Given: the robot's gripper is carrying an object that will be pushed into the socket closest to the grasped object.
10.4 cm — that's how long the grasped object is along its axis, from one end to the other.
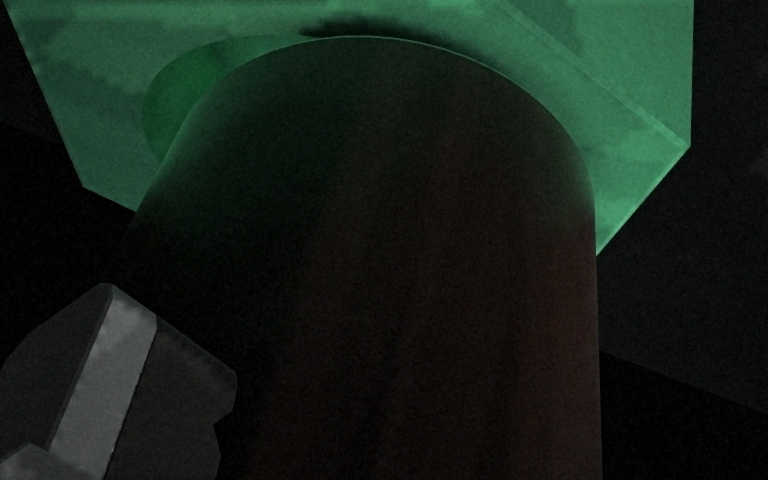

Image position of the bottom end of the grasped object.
(376, 215)
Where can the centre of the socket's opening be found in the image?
(330, 172)
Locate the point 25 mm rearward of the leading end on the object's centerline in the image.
(353, 315)
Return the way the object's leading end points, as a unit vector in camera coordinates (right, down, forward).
[0.16, -0.73, 0.67]
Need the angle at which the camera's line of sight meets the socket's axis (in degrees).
59
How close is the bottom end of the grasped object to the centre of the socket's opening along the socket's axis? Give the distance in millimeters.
14.0 mm
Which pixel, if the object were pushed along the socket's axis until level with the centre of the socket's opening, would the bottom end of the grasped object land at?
(390, 156)
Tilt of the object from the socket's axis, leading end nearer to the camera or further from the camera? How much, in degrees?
15° further
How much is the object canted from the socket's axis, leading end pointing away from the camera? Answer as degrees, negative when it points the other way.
15
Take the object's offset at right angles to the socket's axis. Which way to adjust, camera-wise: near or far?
Far.
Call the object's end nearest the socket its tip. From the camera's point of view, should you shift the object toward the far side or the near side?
The far side
